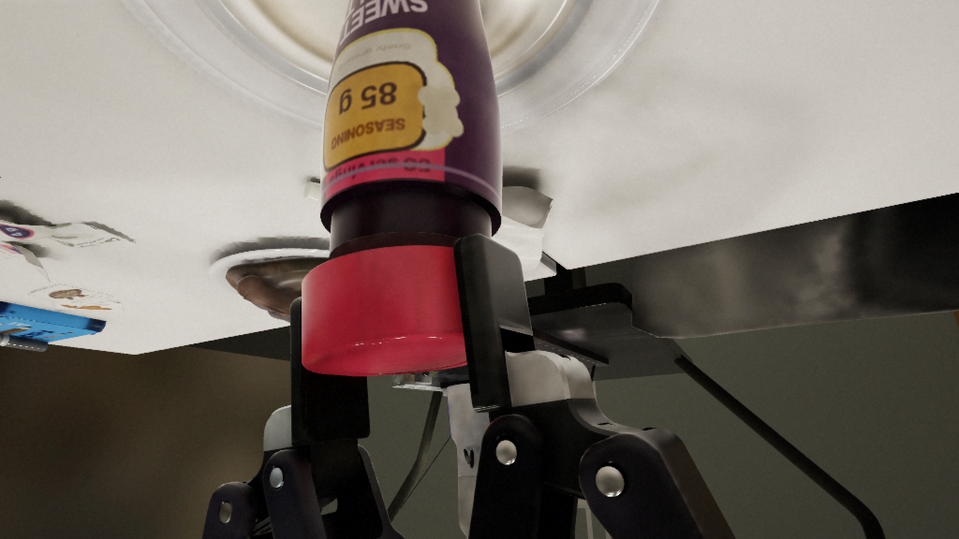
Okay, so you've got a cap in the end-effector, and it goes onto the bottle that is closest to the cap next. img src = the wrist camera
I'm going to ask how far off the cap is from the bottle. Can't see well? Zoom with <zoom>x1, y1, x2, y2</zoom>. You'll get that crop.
<zoom>220, 140, 570, 490</zoom>
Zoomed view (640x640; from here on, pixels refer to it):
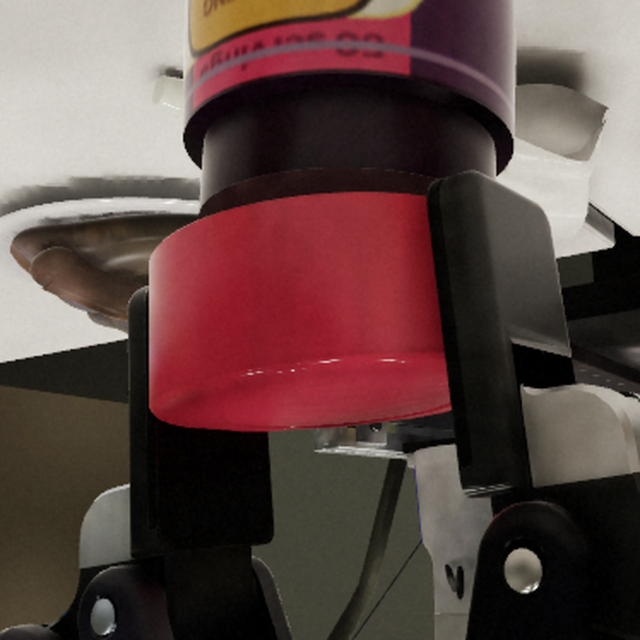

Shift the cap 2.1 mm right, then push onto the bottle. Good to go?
No. Swing the cap's back end 5° left, pivoting on its leading end. Then make that move, and guide it straight on.

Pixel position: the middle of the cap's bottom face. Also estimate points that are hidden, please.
(335,258)

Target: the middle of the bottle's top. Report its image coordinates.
(351,227)

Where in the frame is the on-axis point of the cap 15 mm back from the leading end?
(342,363)

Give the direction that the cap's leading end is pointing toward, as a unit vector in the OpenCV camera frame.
[-0.12, -0.94, 0.32]

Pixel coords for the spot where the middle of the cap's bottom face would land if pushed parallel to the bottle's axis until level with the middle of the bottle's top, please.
(336,227)
